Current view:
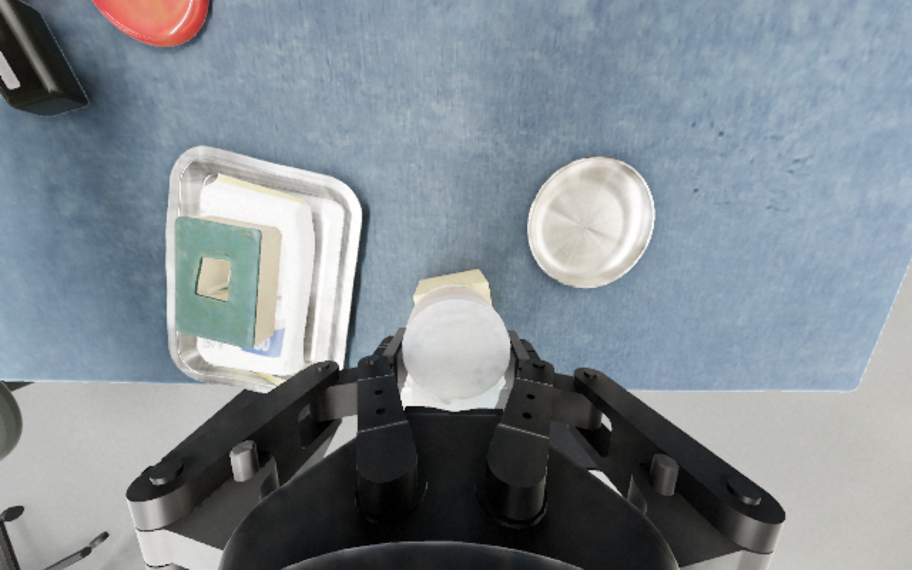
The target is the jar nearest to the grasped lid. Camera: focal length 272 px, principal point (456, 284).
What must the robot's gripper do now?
Swing the grasped lid's rear end 3 degrees right, pivoting on its leading end. Shift the grasped lid 2.5 mm left and 30.0 mm farther from the camera. Then push it straight on.
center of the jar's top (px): (455, 392)
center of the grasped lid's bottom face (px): (456, 343)
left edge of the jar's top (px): (411, 396)
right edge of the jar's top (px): (500, 388)
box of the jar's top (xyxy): [410, 351, 499, 430]
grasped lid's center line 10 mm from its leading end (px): (456, 352)
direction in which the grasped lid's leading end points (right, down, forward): [0.01, -0.22, 0.97]
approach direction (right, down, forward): [-0.04, -0.23, 0.97]
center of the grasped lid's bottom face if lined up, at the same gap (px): (455, 394)
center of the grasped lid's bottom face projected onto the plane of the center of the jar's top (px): (456, 341)
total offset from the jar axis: 30.1 mm
